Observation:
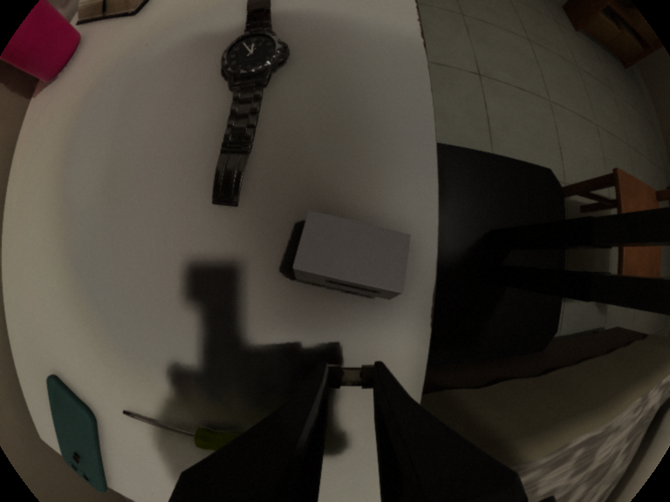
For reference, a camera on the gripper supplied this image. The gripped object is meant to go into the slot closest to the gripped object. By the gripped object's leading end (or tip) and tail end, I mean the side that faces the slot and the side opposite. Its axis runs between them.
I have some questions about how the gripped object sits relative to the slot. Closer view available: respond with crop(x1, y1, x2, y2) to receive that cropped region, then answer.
crop(260, 250, 440, 430)
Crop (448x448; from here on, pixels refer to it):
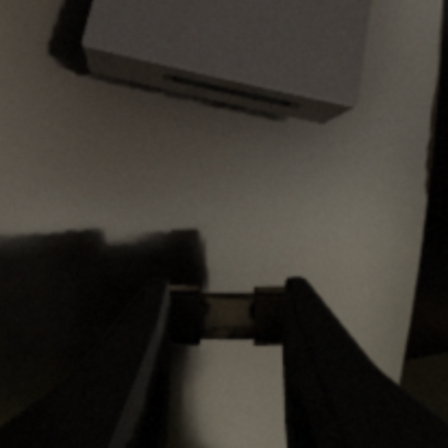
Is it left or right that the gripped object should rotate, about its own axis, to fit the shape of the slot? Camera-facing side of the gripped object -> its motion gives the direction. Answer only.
right
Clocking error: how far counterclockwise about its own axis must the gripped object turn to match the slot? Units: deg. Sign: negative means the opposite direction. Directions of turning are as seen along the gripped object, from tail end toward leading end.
-8
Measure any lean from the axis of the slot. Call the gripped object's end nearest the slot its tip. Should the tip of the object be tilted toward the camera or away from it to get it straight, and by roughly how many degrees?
Toward the camera, 9°
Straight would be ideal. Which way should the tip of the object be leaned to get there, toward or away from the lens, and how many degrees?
Toward the lens, 9°
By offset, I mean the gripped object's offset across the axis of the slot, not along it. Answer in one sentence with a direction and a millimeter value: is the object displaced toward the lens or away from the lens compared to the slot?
It is displaced 2.9 mm away from the lens.
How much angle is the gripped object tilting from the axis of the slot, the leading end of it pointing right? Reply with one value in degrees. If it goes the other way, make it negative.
-11
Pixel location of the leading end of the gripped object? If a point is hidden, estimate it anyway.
[227, 286]
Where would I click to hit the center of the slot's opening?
[231, 91]
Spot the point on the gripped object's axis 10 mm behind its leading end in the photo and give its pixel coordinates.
[226, 343]
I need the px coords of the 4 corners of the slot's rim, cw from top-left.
[173, 75], [292, 102], [287, 106], [171, 80]
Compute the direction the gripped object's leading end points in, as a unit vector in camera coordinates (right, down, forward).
[0.02, -0.87, 0.49]
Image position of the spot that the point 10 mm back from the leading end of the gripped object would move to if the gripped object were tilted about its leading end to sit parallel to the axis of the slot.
[215, 341]
